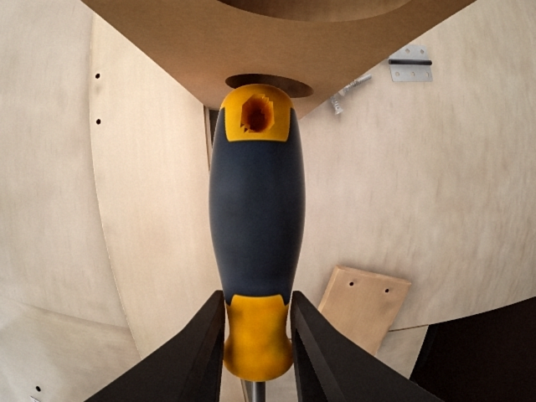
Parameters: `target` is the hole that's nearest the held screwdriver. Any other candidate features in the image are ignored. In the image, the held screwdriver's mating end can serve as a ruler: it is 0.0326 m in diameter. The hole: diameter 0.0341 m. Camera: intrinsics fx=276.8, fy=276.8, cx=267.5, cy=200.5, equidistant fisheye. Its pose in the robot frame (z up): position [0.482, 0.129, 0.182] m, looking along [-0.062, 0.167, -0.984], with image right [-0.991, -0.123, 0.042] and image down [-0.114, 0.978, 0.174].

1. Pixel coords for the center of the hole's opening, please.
(269, 87)

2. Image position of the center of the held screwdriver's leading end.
(257, 88)

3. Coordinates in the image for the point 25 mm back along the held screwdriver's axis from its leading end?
(257, 154)

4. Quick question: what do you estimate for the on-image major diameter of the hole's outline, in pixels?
89 px

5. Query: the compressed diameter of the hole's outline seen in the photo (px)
22 px

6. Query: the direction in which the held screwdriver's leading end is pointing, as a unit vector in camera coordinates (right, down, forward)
[0.00, -1.00, -0.03]

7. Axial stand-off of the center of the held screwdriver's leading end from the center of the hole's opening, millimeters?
1.0 mm

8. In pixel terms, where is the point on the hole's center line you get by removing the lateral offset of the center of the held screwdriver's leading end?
(269, 89)

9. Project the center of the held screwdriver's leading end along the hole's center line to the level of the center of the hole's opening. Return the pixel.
(258, 86)

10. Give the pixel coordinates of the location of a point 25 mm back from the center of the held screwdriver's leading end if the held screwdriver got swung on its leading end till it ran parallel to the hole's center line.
(249, 154)

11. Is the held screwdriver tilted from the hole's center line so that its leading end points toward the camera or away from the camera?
away

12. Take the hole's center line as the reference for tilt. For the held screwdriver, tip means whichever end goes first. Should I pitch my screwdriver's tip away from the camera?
No.

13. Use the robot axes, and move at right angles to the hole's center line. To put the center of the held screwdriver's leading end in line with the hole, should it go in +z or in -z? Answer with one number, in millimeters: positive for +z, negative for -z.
0.1

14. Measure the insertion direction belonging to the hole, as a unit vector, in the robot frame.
[0.00, -1.00, 0.00]

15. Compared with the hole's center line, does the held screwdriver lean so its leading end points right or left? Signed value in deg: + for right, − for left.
-6

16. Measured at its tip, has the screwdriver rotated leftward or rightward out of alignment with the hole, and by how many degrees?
Leftward, 6°

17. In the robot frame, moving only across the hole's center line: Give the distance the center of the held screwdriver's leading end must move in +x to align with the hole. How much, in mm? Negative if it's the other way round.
-4.2

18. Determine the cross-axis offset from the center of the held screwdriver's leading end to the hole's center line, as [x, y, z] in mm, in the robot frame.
[-4.2, 0.0, 0.1]

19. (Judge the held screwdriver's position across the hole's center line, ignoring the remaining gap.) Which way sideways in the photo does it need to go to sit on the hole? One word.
right

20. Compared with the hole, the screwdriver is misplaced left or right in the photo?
Left

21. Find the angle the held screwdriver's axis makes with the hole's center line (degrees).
10°
